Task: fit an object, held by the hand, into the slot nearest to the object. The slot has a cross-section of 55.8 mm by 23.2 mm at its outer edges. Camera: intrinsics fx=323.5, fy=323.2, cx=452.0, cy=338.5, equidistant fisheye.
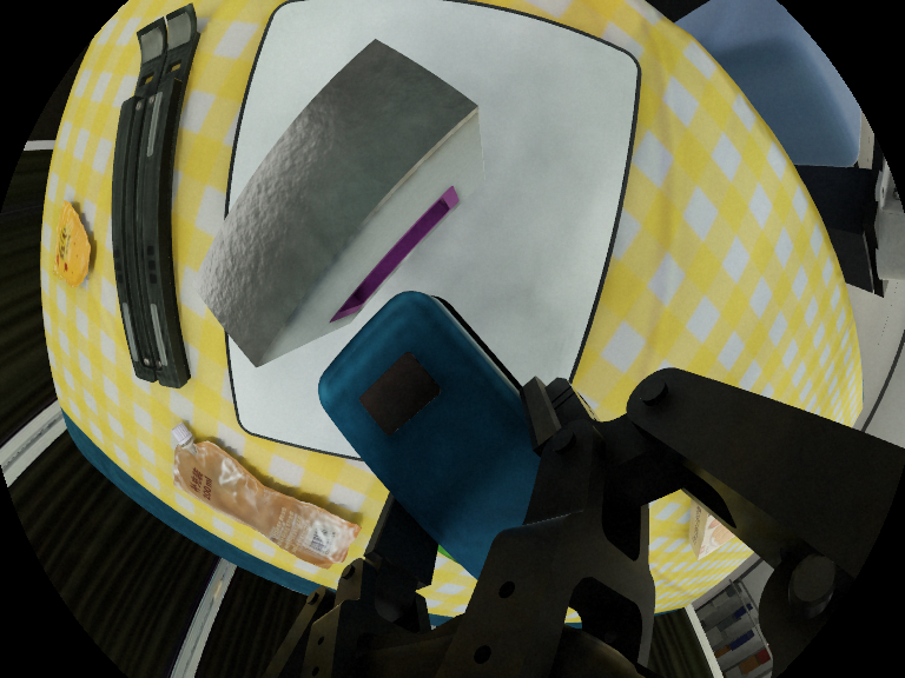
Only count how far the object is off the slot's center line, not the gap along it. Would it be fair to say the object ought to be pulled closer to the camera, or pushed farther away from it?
pushed

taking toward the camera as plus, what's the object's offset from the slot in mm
+8 mm

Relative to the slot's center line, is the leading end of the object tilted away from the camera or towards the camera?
away

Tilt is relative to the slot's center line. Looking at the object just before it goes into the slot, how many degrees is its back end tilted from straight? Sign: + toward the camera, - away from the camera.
+12°

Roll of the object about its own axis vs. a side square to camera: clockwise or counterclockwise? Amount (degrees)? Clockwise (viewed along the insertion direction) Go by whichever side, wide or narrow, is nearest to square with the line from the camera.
counterclockwise, 25°

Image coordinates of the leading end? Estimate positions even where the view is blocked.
(368,335)

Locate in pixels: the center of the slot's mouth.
(395,256)

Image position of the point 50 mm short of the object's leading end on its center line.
(462,447)

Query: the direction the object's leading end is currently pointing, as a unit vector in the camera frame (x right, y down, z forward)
[-0.65, -0.75, 0.14]

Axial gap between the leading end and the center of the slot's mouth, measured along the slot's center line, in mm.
15 mm

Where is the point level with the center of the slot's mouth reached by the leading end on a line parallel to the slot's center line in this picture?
(340,305)

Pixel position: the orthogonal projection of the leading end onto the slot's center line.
(423,283)

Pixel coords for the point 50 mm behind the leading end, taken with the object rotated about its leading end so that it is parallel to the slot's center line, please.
(469,431)
